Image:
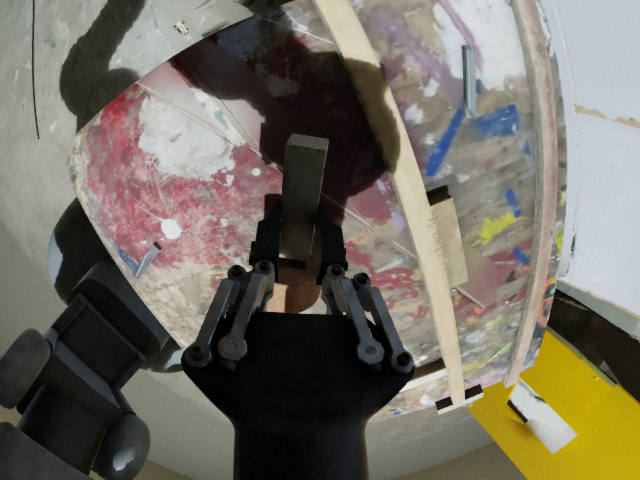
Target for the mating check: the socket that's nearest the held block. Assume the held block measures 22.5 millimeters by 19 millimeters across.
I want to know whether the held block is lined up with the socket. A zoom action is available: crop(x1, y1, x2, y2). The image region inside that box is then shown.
crop(210, 130, 390, 310)
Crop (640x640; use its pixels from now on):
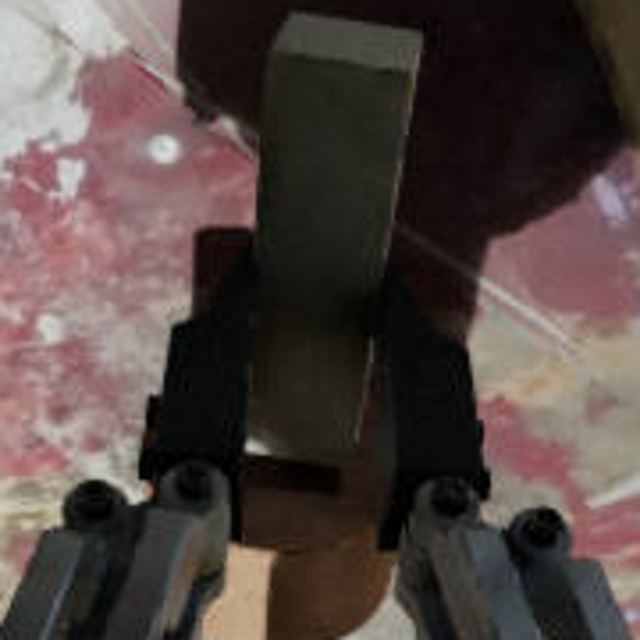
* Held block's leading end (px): (303,429)
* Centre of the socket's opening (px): (277,448)
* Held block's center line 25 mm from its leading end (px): (314,332)
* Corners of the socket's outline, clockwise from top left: (220,404), (343,416), (339,494), (206,482)
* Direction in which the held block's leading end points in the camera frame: [-0.13, 0.76, 0.64]
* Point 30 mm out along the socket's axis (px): (284,335)
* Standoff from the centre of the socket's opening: 6.4 mm
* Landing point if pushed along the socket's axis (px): (302,451)
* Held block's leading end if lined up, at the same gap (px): (278,425)
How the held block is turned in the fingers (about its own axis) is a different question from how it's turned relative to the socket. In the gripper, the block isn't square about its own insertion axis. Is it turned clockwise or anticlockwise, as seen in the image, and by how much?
clockwise, 9°
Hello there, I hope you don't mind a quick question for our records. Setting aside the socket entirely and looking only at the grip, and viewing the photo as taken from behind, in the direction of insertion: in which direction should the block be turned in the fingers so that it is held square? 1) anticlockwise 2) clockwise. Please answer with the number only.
1
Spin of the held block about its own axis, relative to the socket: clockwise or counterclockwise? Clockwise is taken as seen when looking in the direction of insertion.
Clockwise
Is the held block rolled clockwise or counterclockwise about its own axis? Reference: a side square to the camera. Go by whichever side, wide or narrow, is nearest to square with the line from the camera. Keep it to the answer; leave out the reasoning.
Clockwise
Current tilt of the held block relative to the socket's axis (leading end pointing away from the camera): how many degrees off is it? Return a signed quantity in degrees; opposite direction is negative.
-1
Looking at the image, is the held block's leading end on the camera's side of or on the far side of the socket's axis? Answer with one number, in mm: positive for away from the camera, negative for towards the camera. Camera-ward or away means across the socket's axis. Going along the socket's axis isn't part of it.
-0.6
